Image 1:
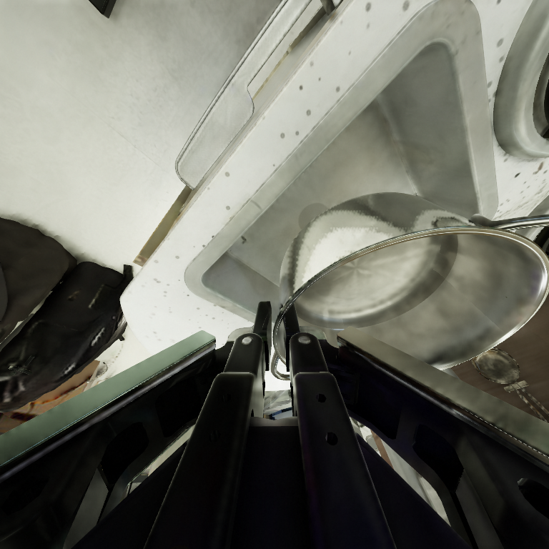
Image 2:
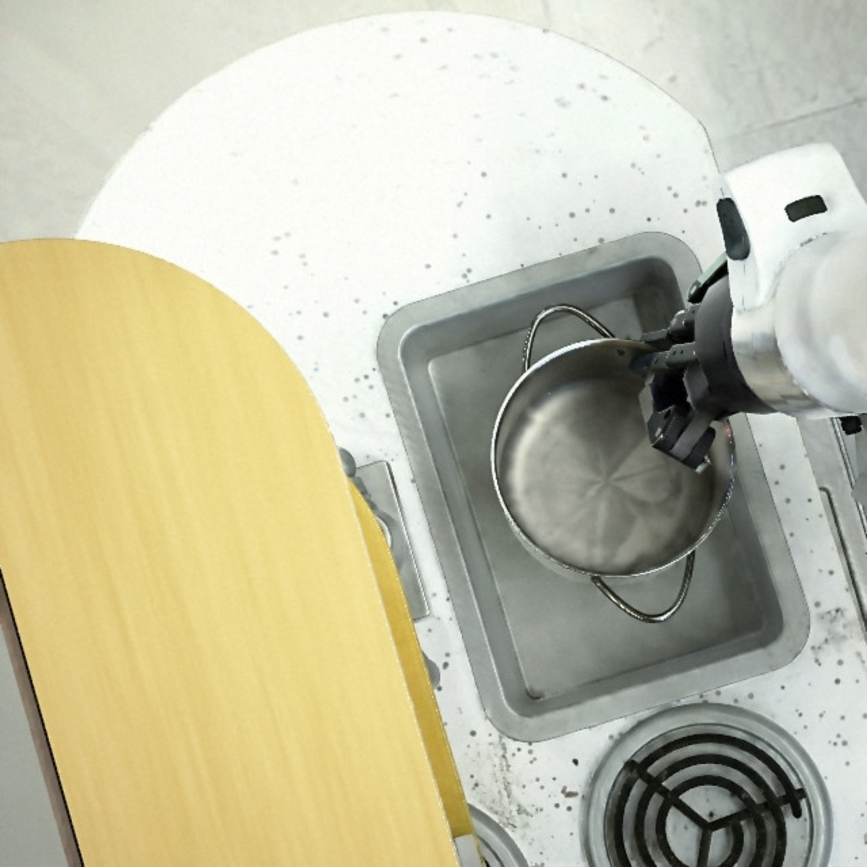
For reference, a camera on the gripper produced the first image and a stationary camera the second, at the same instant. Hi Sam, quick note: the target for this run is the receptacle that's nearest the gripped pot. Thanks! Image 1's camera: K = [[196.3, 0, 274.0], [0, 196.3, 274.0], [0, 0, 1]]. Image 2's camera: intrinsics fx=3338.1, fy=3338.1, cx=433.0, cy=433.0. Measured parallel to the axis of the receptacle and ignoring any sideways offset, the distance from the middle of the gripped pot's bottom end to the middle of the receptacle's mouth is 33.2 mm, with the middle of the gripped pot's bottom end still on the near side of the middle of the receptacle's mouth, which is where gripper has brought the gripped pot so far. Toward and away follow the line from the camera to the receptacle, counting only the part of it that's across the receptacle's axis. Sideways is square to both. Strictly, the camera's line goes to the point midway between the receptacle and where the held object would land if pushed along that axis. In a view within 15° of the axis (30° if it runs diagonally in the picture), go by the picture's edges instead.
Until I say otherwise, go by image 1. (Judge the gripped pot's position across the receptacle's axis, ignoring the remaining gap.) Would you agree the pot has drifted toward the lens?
Yes
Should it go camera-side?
No.
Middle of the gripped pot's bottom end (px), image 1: (355, 266)
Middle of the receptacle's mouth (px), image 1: (339, 252)
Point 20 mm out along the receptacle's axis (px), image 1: (348, 265)
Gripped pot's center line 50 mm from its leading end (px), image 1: (383, 319)
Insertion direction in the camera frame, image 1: [-0.14, -0.64, 0.76]
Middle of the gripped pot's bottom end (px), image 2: (606, 481)
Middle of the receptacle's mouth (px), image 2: (591, 484)
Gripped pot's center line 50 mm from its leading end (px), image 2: (611, 461)
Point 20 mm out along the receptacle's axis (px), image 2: (590, 481)
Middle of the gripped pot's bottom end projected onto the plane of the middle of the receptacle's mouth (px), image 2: (606, 486)
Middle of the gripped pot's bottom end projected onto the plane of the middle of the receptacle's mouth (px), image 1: (338, 244)
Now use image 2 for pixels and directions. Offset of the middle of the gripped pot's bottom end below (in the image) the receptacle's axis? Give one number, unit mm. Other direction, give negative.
1
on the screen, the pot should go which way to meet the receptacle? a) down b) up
b
